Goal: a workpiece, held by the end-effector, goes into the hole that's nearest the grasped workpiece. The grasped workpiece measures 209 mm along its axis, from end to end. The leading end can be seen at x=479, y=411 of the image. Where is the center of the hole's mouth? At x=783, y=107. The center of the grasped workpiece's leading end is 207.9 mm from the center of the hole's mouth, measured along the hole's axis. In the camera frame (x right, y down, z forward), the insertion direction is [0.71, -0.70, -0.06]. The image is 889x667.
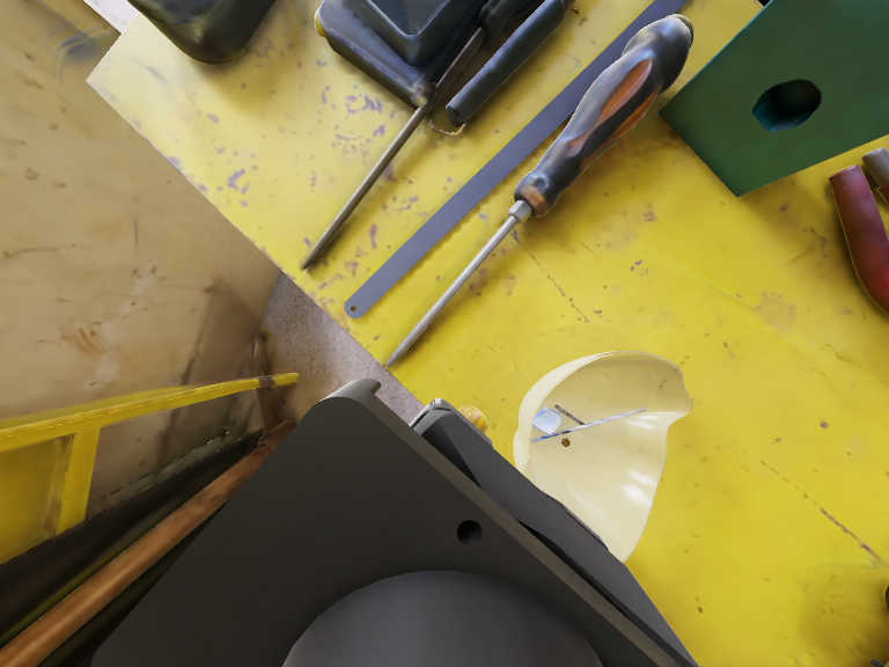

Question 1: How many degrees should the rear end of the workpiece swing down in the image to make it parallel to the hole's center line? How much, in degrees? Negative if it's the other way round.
-4
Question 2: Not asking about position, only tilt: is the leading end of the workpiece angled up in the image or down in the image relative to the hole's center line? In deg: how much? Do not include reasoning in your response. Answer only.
Up, 4°
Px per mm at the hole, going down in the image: 2.3
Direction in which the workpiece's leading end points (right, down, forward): [0.66, -0.75, -0.05]
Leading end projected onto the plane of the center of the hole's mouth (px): x=793, y=112
